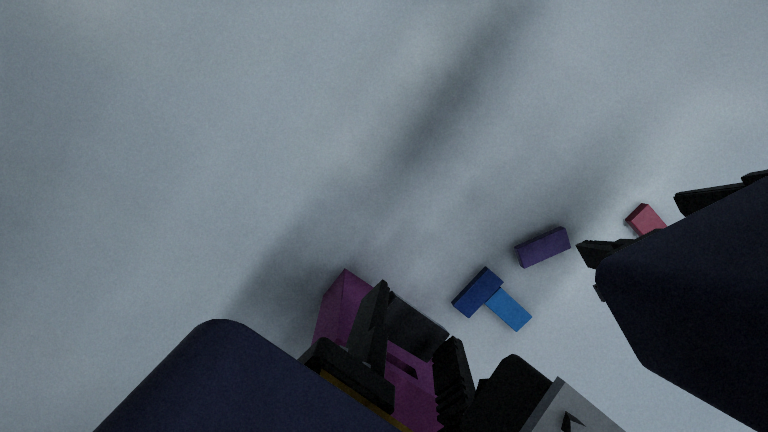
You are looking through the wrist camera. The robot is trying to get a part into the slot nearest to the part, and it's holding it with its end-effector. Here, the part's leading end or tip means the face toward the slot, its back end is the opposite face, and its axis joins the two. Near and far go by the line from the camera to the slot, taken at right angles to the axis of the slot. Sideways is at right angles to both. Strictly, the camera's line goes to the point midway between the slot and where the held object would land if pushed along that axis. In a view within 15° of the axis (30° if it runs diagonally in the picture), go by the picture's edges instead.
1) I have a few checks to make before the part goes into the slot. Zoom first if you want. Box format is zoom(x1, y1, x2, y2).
zoom(260, 252, 440, 432)
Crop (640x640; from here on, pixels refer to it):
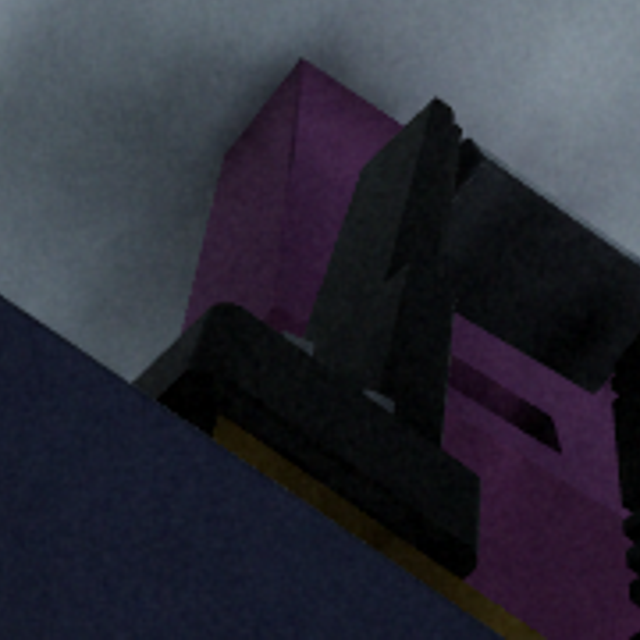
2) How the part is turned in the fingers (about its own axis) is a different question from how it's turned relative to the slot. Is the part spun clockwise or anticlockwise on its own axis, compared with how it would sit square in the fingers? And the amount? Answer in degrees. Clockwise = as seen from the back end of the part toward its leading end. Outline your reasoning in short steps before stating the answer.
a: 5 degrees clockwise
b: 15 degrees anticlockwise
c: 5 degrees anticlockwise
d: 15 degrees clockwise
Across its leading end, its midline runs from (380, 260) to (584, 383)
Square in the fingers, that would run from (372, 238) to (600, 408)
So it's rolled about 15° anticlockwise
Answer: b
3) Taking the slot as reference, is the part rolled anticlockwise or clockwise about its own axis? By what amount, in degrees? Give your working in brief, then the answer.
Across its leading end, its midline runs from (380, 260) to (584, 383)
Matched to the slot, that would run from (372, 240) to (598, 405)
So it's rolled about 13° anticlockwise
Answer: anticlockwise, 13 degrees
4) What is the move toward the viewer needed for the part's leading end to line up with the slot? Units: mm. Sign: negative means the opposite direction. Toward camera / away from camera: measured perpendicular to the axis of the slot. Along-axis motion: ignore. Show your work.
Leading end at (489, 325), slot at (449, 368)
Gap along the axis ≈ 16.2 mm
Pushed straight in, it lands at (419, 408)
Its miss has a component of 49.2 px toward the viewer
Scale that way ≈ 3.25 px/mm
Offset = 49.2 / 3.25 = 15.1 mm
Answer: -15.1
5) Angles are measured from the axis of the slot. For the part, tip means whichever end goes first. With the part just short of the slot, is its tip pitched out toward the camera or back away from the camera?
Out toward the camera
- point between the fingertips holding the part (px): (544, 246)
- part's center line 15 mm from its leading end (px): (556, 242)
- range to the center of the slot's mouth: 17.9 cm
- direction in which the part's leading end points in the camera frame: [-0.64, 0.77, -0.04]
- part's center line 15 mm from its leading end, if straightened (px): (555, 247)
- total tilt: 9 degrees
